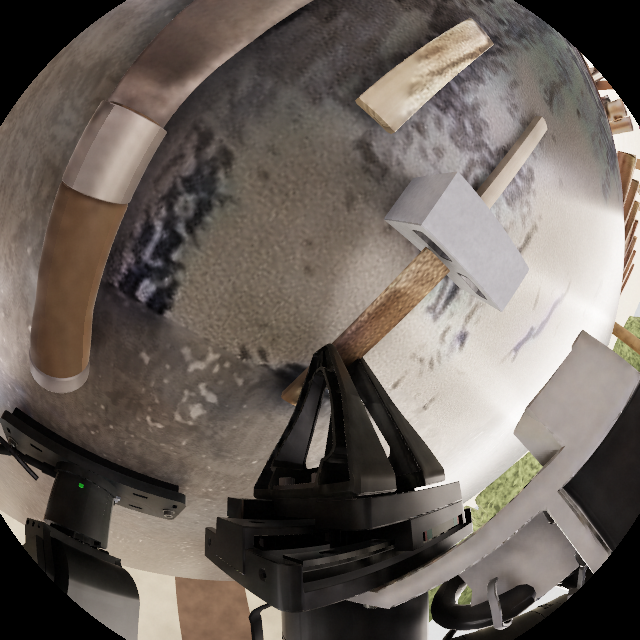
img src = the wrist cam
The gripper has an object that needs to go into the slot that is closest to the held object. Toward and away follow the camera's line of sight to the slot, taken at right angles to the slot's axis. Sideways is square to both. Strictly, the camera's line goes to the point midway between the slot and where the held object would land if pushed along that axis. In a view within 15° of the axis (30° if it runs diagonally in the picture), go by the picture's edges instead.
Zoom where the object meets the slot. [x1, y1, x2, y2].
[330, 170, 530, 370]
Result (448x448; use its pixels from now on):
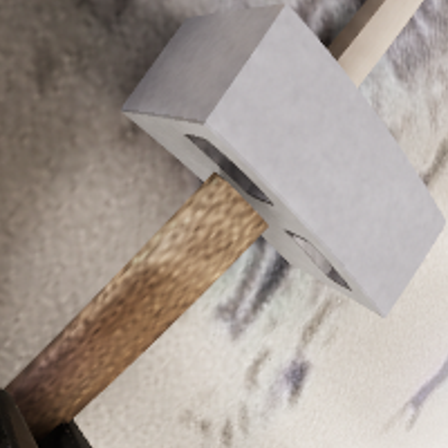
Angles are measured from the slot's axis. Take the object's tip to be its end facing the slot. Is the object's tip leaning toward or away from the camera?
It's leaning toward the camera.
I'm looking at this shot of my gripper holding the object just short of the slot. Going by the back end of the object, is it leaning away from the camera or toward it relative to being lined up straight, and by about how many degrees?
Away from the camera, 9°
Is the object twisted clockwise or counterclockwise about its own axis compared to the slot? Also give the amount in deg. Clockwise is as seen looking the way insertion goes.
Counterclockwise, 3°
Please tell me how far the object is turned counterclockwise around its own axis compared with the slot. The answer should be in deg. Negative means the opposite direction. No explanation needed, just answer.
3
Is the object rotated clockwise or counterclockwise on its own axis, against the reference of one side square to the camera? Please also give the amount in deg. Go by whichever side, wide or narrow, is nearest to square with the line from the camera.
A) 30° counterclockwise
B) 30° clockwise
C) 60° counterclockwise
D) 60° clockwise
B
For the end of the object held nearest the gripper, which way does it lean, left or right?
left
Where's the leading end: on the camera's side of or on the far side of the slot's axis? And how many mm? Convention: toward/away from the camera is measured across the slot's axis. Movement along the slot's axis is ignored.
Far side, 5 mm
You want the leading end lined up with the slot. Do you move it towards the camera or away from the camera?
Towards
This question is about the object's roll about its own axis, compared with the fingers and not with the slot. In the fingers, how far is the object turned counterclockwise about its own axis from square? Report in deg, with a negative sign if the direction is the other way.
13
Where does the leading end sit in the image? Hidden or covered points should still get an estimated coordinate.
(243, 198)
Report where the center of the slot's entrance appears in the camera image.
(231, 169)
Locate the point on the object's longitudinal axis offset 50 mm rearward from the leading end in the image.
(76, 368)
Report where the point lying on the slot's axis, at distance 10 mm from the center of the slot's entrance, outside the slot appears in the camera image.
(201, 212)
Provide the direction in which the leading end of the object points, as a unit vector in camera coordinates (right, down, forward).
[0.60, -0.67, -0.45]
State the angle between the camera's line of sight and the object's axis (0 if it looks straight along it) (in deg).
89°
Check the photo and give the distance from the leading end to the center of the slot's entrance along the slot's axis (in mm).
2 mm
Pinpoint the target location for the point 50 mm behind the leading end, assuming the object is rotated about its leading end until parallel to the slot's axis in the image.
(92, 399)
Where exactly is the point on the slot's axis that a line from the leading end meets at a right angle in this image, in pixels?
(224, 179)
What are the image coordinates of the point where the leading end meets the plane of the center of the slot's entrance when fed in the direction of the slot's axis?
(249, 189)
